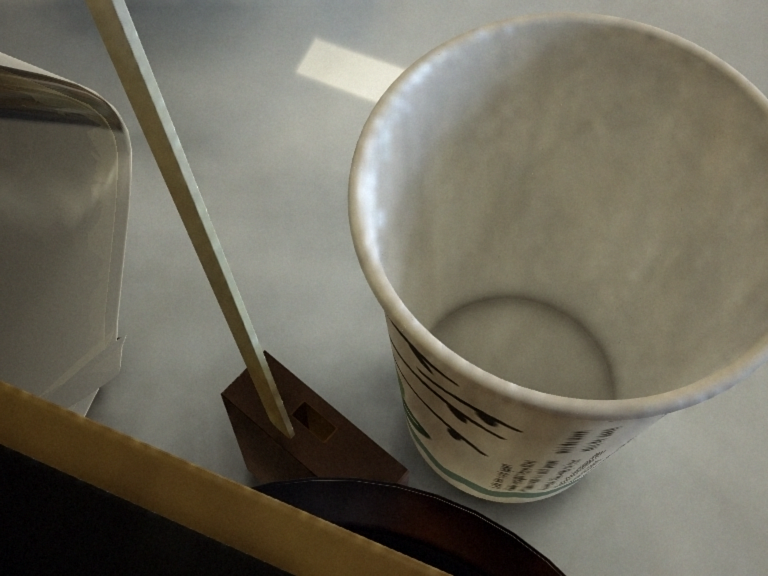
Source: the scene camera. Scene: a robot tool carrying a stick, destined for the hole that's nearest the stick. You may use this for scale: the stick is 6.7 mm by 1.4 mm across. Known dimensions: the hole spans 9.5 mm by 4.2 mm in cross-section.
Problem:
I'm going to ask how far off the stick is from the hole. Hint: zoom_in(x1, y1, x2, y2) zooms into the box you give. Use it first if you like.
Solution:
zoom_in(210, 340, 390, 520)
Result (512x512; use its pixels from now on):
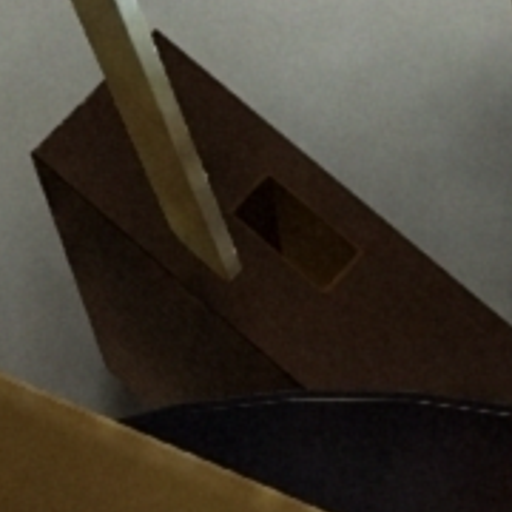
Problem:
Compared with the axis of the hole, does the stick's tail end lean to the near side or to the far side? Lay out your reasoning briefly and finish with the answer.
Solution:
If it were straight, the stick would be seen about 19° from end-on
It's seen about 22° from end-on
Its tail end leans 22 - 19 = 3° to the far side, so its lower end points to the near side
=> Far side
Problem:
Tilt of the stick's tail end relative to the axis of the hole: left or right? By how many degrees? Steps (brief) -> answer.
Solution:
Lower end at [208, 254]
30 mm back along its center line: [142, 96]
If it were straight, that would be at [176, 109]
The difference has a component of 31.6 px left
At about 15.11 px/mm, that's 31.6 / 15.11 = 2.1 mm
Its tail end leans asin(2.1 / 30) = 4° that way, so its lower end points right
=> Left, 4°
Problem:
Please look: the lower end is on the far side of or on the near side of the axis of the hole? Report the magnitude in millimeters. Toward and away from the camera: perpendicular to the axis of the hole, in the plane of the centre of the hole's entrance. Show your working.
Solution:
Lower end at [208, 254], hole at [295, 231]
Gap along the axis ≈ 3.1 mm
Pushed straight in, it lands at [211, 267]
Its miss has a component of 19.2 px to the near side
Scale that way ≈ 12.37 px/mm
Offset = 19.2 / 12.37 = 1.6 mm
=> Near side, 1.6 mm
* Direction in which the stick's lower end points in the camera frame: [0.06, 0.47, 0.88]
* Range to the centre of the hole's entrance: 22.8 cm
